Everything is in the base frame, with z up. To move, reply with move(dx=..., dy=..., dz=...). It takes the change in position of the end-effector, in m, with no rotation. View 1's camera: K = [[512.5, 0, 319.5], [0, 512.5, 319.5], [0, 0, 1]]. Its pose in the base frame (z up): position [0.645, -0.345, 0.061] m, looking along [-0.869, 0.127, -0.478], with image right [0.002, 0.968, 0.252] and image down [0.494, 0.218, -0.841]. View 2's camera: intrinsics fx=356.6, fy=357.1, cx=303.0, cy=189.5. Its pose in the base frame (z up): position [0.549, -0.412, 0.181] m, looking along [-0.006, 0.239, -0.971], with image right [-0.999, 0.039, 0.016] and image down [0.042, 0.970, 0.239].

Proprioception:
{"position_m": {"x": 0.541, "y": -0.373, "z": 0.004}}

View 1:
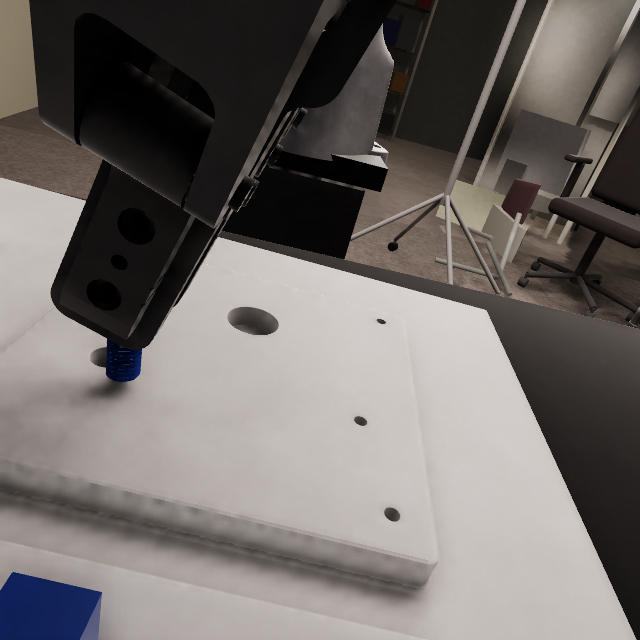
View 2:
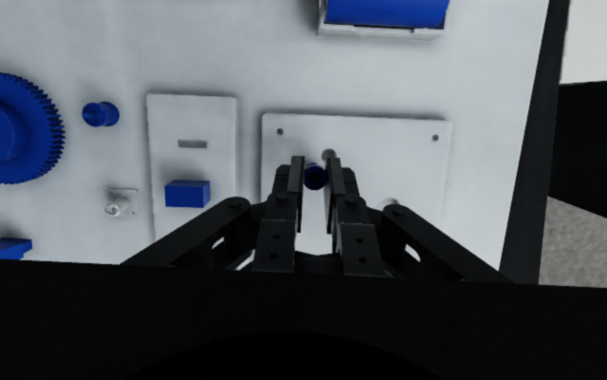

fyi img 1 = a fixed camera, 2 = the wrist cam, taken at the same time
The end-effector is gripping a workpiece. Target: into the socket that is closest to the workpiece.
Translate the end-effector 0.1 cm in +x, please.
move(dx=0.001, dy=0.000, dz=0.000)
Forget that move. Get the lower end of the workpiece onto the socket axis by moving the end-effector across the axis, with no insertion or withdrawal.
move(dx=-0.009, dy=-0.007, dz=0.000)
